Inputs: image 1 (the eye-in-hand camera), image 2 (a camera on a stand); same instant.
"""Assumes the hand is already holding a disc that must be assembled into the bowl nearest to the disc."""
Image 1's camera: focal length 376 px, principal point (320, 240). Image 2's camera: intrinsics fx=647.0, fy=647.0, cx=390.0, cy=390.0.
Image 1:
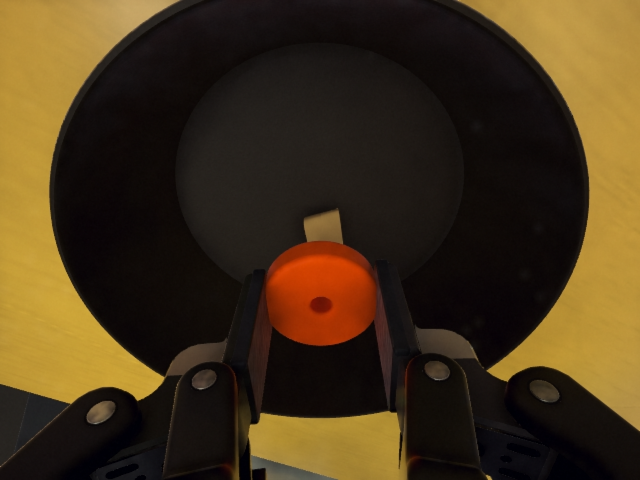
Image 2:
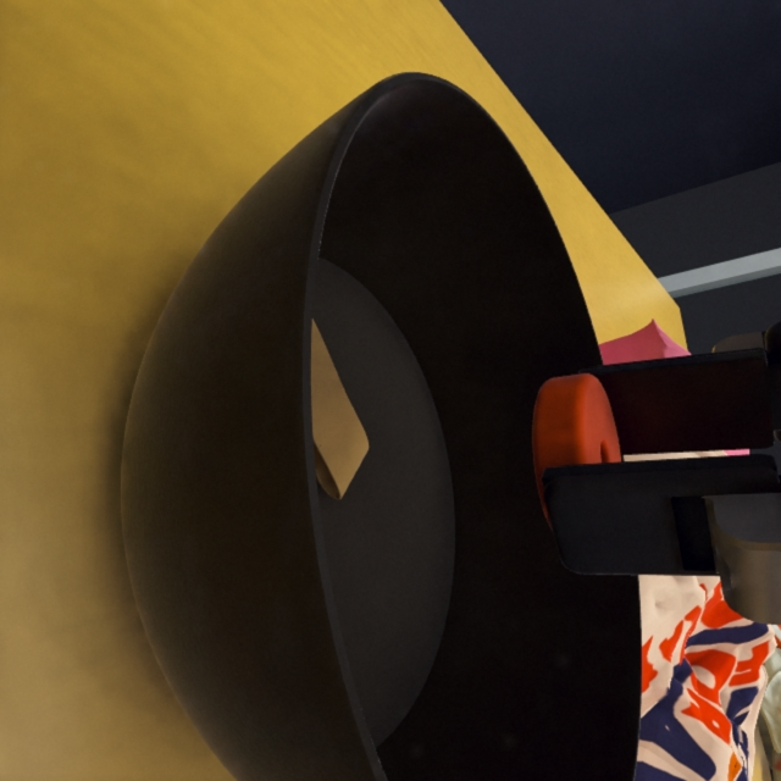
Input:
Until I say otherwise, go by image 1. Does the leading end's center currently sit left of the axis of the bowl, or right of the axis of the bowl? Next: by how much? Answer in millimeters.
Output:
Right, 0.6 mm
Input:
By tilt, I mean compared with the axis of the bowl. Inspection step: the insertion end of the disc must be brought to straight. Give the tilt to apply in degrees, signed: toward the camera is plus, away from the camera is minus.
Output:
2.8°
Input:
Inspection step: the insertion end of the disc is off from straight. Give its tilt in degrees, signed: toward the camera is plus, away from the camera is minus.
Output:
-2.8°
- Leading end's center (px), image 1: (320, 285)
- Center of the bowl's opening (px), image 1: (319, 278)
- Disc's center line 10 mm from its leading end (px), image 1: (321, 305)
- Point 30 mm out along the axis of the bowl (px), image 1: (318, 350)
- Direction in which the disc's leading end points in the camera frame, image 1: [-0.01, -0.52, 0.85]
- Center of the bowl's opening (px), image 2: (545, 463)
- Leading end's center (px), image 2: (557, 461)
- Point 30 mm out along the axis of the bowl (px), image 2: (692, 445)
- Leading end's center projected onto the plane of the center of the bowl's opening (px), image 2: (544, 463)
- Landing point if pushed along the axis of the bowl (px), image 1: (320, 279)
